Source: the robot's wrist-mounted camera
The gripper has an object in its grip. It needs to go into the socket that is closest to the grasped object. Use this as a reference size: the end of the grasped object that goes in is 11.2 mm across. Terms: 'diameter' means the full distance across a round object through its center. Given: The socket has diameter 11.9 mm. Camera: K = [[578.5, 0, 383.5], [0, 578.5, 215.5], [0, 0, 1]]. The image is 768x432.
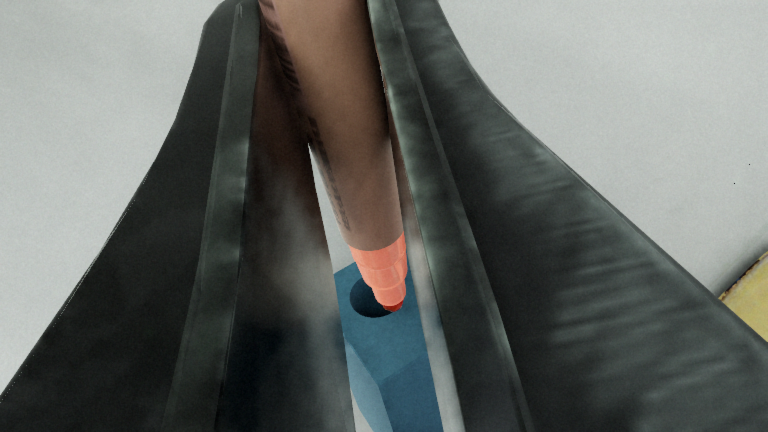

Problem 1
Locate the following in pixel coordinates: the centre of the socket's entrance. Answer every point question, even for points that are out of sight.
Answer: [377, 294]
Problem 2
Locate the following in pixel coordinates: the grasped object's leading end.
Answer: [395, 307]
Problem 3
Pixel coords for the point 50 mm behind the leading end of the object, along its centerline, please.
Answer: [345, 113]
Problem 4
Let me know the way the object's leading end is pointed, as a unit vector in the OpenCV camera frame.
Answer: [0.15, 0.63, 0.76]
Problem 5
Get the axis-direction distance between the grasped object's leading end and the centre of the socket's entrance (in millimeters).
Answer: 3 mm
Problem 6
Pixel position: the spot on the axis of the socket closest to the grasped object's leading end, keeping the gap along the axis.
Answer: [374, 284]
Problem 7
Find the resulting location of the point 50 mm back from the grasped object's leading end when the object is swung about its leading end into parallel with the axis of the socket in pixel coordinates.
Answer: [343, 93]
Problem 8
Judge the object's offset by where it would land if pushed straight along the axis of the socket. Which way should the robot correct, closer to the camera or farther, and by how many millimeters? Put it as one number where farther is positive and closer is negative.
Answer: +7 mm
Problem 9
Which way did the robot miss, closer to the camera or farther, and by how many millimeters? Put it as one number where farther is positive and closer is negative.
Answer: -7 mm
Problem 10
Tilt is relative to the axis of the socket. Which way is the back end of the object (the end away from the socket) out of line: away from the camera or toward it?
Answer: Toward it
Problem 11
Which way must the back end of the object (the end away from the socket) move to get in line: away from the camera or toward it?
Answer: Away from the camera
